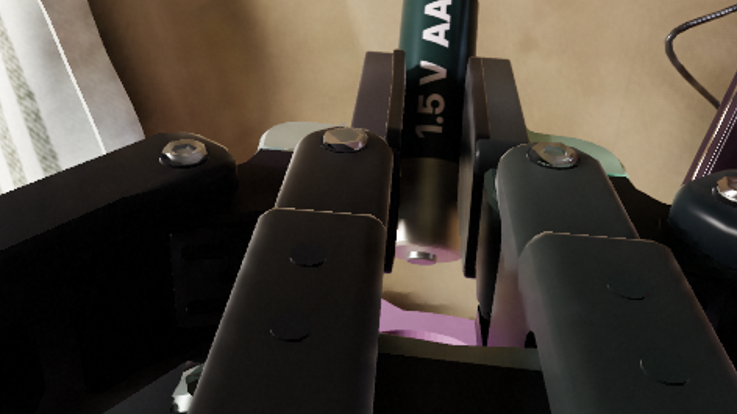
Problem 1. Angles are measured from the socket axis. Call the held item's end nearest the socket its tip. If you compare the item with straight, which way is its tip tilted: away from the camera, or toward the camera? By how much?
Toward the camera, 23 degrees

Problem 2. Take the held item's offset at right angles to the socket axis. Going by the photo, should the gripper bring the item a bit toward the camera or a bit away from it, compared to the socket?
A bit away from the camera, 5 mm.

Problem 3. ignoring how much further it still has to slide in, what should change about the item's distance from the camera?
make it farther
